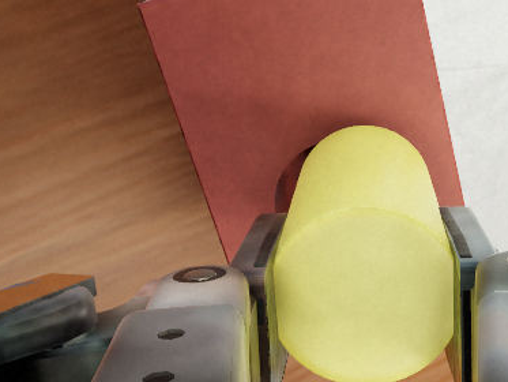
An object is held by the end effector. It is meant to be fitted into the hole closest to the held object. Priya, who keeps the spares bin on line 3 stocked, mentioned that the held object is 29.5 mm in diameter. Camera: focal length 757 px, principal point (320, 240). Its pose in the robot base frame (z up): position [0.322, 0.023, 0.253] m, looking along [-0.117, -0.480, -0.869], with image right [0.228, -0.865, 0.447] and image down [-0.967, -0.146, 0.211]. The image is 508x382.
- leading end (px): (364, 190)
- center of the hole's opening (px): (341, 204)
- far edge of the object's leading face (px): (360, 252)
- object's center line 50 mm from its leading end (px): (363, 277)
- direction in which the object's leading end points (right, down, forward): [0.06, -0.34, 0.94]
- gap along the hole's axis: 3.9 mm
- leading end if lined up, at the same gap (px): (340, 211)
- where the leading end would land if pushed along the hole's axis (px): (364, 184)
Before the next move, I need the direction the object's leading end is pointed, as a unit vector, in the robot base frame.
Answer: [0.23, -0.45, -0.86]
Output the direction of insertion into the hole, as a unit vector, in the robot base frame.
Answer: [0.31, -0.43, -0.85]
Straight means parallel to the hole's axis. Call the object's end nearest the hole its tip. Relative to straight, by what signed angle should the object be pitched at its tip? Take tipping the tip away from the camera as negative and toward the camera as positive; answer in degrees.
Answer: +5°
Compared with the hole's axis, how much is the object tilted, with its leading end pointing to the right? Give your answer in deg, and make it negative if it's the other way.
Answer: 0
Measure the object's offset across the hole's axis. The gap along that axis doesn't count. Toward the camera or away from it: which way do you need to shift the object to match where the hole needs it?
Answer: Away
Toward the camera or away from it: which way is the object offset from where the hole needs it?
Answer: Toward
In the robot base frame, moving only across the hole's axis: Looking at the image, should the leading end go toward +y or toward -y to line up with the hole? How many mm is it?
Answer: +y, 2.7 mm
